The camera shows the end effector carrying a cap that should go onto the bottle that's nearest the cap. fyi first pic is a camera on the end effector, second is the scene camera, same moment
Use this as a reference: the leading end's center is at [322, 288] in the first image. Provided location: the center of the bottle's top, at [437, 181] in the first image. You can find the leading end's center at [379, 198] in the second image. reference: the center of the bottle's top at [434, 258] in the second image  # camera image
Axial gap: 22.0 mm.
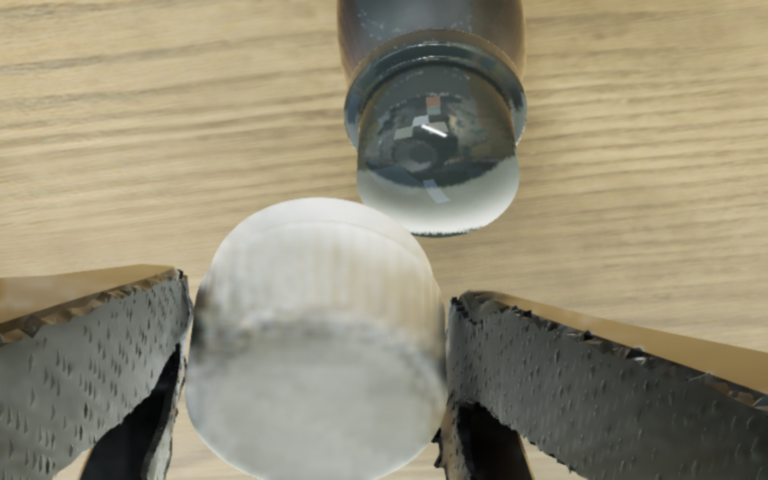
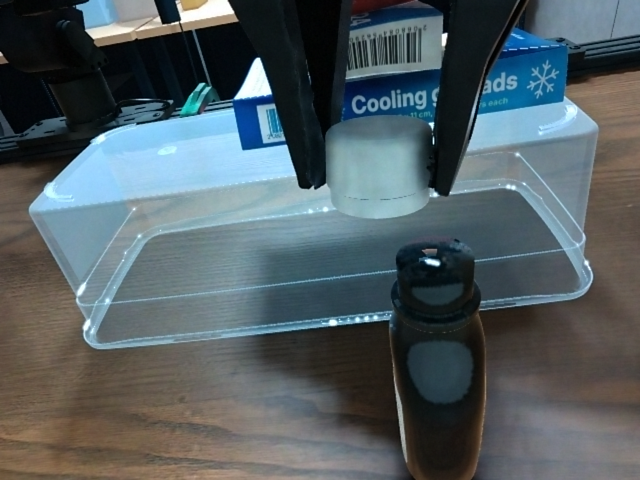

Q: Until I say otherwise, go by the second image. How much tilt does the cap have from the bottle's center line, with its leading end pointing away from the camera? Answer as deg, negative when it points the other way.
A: -9
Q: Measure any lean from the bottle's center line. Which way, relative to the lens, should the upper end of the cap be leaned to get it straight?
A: Toward the lens
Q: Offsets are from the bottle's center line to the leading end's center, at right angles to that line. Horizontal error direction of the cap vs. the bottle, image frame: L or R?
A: L
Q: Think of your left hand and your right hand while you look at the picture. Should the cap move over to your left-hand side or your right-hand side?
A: It should move over to the right-hand side.
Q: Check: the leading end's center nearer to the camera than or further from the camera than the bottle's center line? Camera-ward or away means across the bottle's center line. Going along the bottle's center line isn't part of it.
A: Further
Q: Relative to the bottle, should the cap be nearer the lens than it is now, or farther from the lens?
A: Nearer
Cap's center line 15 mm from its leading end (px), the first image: [318, 371]
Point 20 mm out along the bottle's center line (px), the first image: [441, 283]
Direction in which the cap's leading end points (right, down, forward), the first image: [-0.03, -0.60, 0.80]
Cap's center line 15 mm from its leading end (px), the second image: [378, 148]
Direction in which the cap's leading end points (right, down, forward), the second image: [0.09, 0.88, 0.47]
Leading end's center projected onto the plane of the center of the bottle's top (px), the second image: [385, 255]
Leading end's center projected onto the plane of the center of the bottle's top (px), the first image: [331, 174]
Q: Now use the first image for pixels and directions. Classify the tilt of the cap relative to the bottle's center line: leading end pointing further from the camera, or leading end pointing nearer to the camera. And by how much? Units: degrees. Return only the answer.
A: Further, 9°
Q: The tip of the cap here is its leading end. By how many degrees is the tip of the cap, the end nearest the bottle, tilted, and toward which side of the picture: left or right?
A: 2° to the left
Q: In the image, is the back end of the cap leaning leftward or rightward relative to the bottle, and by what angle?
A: Rightward, 2°
